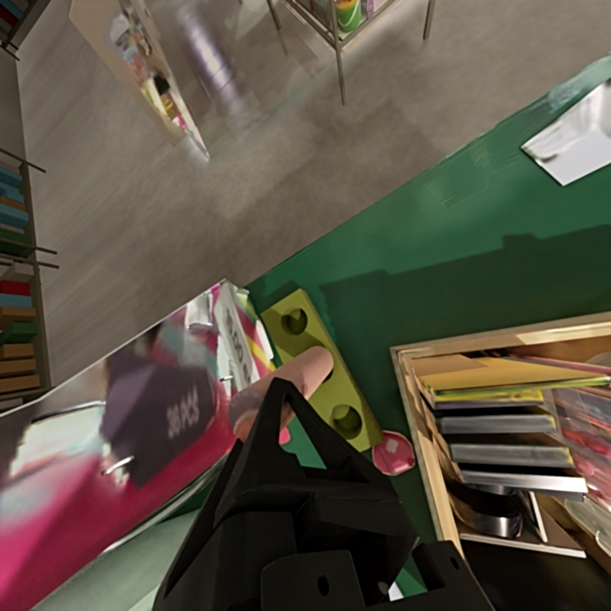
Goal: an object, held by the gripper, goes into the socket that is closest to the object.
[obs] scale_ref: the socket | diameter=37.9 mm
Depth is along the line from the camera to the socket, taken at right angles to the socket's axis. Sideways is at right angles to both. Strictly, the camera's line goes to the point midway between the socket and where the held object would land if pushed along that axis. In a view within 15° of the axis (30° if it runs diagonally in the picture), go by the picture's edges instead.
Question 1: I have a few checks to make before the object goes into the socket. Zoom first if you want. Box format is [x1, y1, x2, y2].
[270, 330, 370, 430]
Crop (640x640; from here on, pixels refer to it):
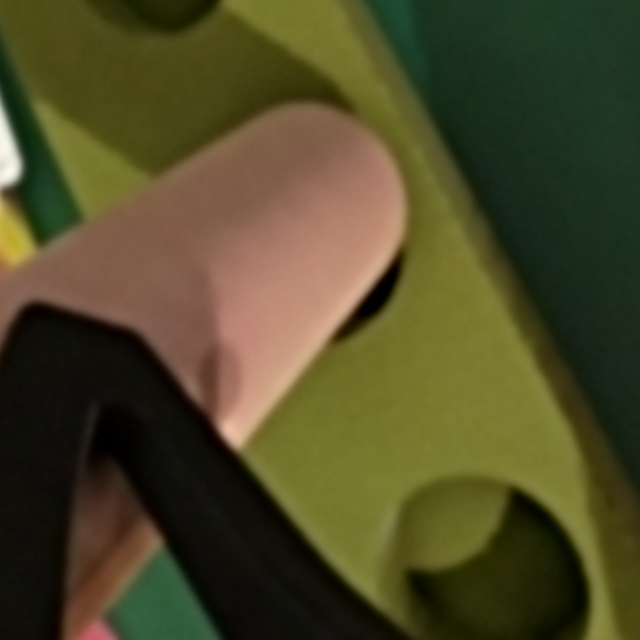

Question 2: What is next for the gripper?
Swing the object's back end 5 deg up in the image and 8 deg toward the camera, pivoting on its leading end. Move the object 0.6 cm down in the image and 0.8 cm away from the camera. Then guide it straight in.

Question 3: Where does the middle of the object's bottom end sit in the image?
(313, 197)

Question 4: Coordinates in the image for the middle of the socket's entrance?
(304, 241)

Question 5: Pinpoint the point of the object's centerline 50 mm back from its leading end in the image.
(207, 289)

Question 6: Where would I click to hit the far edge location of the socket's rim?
(223, 288)

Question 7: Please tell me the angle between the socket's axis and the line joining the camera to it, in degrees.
18 deg

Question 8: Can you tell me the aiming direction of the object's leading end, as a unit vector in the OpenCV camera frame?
[0.38, -0.02, 0.92]

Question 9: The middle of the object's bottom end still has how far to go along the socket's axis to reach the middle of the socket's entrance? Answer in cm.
0.8 cm

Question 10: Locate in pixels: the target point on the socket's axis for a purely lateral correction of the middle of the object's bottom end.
(293, 248)

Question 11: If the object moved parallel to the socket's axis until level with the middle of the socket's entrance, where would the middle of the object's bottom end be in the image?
(323, 191)

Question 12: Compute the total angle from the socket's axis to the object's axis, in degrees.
9 deg
